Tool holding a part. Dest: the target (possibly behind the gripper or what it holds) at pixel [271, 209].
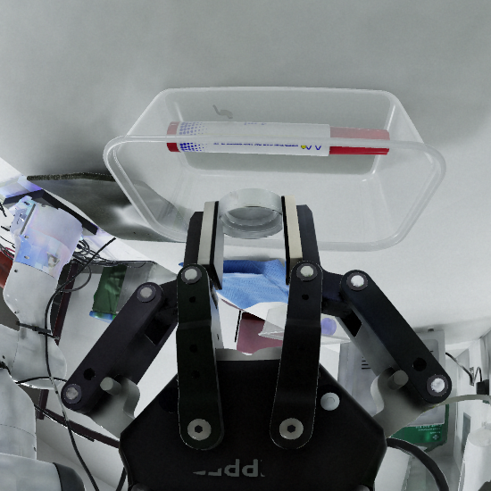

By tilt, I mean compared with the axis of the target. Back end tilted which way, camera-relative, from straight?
Toward the camera.
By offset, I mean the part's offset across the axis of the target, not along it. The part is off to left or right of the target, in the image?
Left
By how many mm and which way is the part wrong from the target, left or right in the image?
10.6 mm left
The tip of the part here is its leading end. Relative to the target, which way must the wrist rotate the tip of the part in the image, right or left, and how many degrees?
Right, 7 degrees
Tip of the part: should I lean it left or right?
Right.
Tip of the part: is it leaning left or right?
Left.
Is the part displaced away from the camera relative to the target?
No
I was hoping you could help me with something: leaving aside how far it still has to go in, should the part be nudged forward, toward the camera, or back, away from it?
back
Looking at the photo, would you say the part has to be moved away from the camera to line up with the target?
Yes
